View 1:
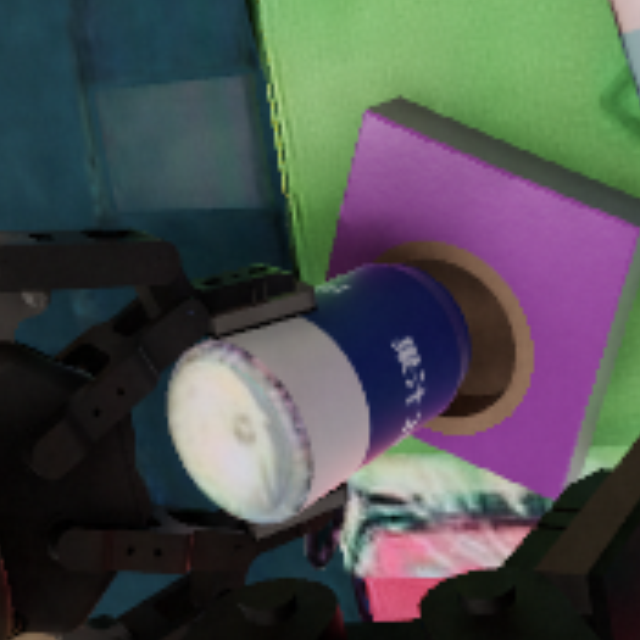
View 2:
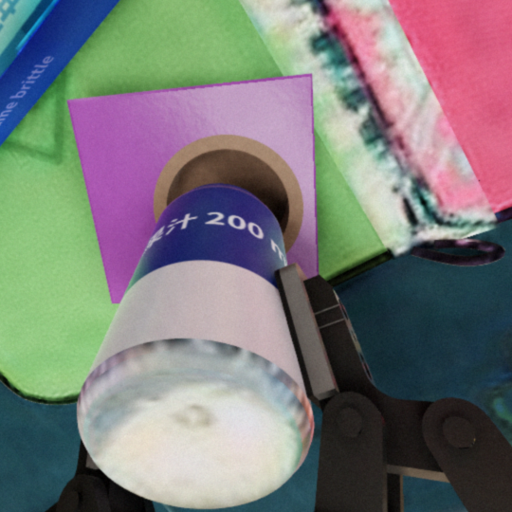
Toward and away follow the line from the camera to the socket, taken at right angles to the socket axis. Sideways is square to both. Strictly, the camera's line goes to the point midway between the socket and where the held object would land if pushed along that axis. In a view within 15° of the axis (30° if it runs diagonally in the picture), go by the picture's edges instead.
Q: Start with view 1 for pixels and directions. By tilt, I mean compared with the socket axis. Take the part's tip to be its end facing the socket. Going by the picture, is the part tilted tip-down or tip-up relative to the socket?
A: tip-down
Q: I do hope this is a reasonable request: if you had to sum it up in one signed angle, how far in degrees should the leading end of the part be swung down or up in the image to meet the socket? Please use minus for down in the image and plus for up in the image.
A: +5°
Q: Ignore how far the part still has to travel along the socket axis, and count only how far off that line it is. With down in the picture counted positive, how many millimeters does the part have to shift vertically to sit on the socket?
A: 7.7 mm
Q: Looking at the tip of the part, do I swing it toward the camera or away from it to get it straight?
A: Away
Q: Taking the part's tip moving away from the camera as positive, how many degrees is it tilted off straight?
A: -6°
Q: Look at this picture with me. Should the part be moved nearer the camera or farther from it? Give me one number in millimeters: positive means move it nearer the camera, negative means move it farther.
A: +1.5 mm
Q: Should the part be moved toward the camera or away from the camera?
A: toward the camera
